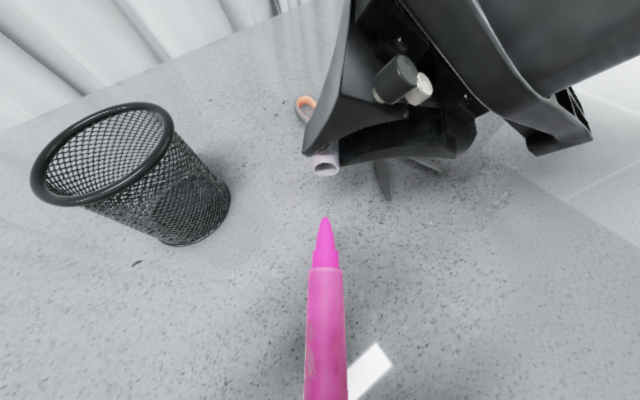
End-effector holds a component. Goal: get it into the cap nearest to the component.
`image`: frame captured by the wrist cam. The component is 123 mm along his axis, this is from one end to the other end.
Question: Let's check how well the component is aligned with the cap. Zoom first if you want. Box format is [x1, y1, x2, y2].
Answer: [250, 110, 420, 280]
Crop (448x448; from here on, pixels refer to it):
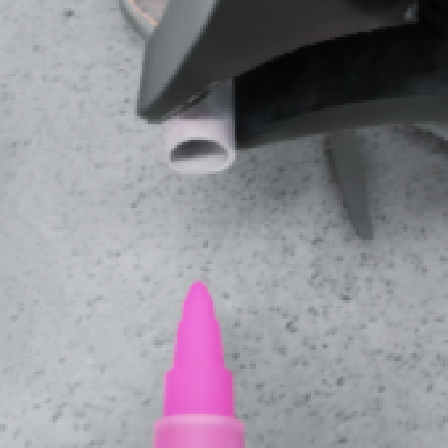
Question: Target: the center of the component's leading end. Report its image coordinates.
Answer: (198, 281)
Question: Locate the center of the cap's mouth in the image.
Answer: (199, 156)
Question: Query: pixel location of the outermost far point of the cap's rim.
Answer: (199, 172)
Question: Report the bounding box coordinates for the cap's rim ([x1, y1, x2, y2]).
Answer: [170, 138, 228, 172]
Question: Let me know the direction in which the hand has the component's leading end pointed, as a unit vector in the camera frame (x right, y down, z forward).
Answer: [0.01, -0.88, 0.47]
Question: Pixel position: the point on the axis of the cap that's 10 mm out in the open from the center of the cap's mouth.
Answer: (199, 196)
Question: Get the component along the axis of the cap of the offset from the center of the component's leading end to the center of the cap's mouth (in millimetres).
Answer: 30.0
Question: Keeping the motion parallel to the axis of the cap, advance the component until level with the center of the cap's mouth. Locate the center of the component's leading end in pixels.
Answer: (197, 147)
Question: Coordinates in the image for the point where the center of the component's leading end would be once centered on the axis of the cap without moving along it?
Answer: (200, 288)
